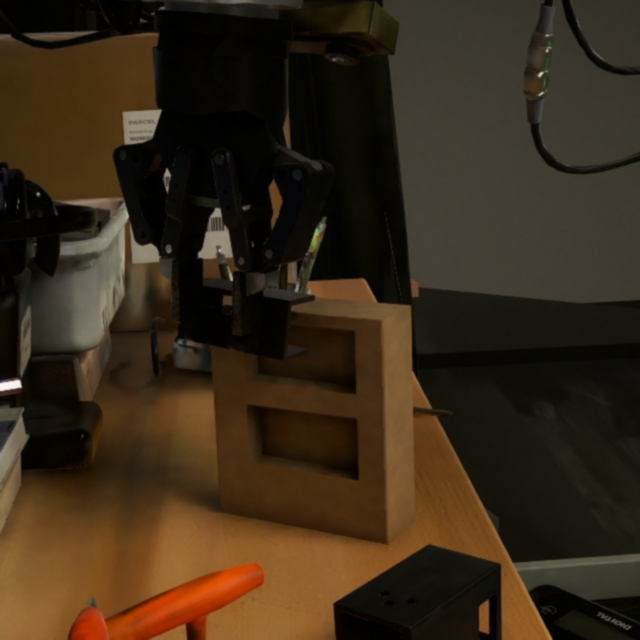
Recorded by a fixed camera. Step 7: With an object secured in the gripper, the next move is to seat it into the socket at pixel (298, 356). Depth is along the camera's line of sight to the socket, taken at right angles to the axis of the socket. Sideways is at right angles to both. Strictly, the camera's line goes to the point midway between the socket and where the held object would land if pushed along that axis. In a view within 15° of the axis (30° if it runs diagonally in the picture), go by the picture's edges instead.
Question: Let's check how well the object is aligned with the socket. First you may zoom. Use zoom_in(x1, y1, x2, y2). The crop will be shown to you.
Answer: zoom_in(130, 150, 480, 500)
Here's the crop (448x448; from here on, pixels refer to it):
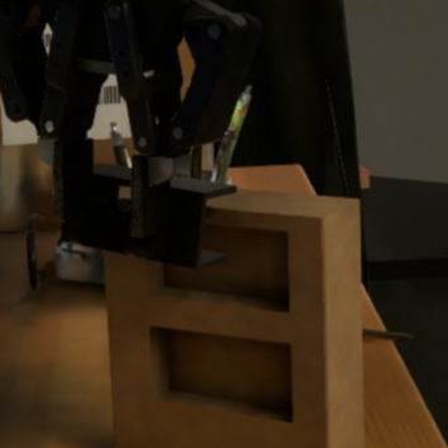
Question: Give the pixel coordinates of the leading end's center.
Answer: (164, 210)
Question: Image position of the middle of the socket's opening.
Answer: (215, 263)
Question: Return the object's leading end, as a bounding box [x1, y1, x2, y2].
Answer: [96, 161, 237, 261]
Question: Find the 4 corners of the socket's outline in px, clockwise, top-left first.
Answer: (143, 216), (287, 231), (289, 313), (147, 294)
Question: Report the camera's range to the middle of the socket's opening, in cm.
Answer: 75.0 cm
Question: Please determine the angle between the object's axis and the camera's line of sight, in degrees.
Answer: 32
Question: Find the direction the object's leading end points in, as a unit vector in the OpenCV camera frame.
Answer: [0.48, -0.10, 0.87]
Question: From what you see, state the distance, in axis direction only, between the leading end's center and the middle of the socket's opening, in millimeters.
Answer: 4.5
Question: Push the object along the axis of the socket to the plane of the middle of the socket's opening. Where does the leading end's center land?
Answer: (169, 208)
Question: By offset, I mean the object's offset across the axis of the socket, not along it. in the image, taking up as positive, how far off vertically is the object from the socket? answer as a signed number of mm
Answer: +33.3 mm
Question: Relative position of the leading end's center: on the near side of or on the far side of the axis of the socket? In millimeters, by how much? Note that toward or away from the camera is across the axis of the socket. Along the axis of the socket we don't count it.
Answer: 10.8 mm to the far side
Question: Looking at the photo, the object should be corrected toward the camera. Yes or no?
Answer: Yes
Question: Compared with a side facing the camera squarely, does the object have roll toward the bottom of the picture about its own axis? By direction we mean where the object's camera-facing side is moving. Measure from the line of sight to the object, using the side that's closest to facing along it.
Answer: yes
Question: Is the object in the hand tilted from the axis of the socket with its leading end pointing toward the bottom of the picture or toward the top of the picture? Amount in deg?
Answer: 6° down
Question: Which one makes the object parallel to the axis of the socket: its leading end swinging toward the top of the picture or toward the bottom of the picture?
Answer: up
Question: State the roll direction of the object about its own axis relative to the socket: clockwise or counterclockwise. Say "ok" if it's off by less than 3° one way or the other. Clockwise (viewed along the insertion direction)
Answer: clockwise
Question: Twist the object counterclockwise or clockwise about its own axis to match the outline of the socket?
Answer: counterclockwise
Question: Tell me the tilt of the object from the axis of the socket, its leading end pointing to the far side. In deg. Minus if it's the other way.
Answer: +4
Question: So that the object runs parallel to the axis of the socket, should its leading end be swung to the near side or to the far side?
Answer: near side
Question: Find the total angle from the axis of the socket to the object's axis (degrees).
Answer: 7
